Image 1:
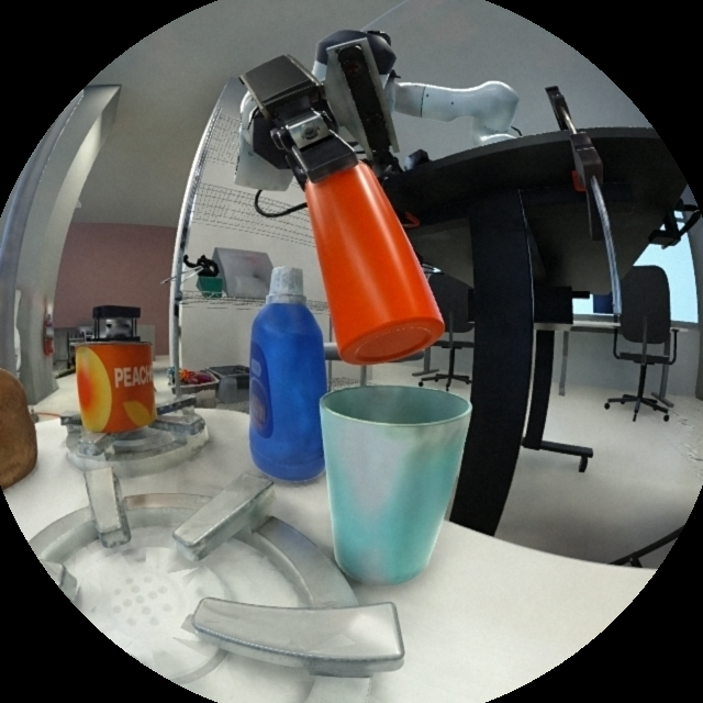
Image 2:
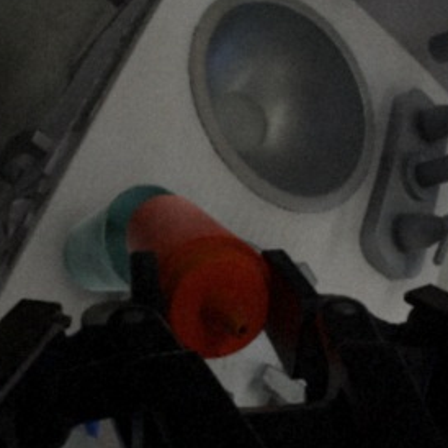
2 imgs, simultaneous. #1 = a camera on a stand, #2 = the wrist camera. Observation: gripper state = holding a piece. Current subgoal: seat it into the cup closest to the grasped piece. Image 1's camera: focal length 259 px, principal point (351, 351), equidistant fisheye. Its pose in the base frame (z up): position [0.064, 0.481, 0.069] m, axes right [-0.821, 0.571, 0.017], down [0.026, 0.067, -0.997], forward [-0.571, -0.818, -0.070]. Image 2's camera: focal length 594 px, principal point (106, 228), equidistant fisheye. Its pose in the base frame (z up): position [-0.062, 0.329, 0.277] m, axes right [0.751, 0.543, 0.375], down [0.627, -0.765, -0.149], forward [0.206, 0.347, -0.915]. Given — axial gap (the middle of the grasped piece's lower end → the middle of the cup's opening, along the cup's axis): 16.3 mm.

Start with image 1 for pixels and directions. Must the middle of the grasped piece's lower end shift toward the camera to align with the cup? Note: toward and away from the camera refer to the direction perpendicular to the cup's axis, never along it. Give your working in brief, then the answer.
Image 1: leading end at (393, 346), cup at (396, 399)
Image 2: leading end at (166, 235), cup at (152, 237)
Let g be the gap along the axis, d the offset away from image 1's camera, and s the offset to the right in image 1
s ≈ -1.4 mm
In image 1 it looks 16.2 mm out along the axis: 0.97 g + 0.25 d = 16.2
In image 2 it looks 5.8 mm out along the axis: 0.47 g - 0.88 d + 0.13 s = 5.8
Solving: g = 16.2 mm, d = 1.9 mm
So: yes
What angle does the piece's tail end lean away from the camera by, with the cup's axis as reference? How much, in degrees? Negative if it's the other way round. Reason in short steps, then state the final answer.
If it were straight, the piece would be seen about 87° from end-on
It's seen about 108° from end-on
Its tail end leans 108 - 87 = 21° away from the camera, so its leading end points toward the camera
So: 21
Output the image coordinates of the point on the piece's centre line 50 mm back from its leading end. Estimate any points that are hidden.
(357, 232)
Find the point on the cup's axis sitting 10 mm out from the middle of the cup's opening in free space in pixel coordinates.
(397, 367)
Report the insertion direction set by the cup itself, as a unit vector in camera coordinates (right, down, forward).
[-0.02, 1.00, 0.07]
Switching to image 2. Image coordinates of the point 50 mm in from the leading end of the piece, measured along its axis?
(190, 267)
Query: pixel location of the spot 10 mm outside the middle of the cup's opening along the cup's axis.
(163, 234)
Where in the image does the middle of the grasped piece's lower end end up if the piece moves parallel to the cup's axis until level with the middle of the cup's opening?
(149, 241)
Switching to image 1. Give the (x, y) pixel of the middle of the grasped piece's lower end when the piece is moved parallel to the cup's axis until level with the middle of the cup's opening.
(391, 398)
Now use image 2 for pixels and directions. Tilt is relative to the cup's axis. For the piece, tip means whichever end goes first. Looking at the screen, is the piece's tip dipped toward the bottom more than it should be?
No
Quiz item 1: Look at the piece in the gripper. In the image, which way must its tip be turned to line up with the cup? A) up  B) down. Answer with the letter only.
B
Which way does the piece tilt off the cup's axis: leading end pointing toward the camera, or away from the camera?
away
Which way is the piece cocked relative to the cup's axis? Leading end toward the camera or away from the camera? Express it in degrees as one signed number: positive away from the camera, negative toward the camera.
24
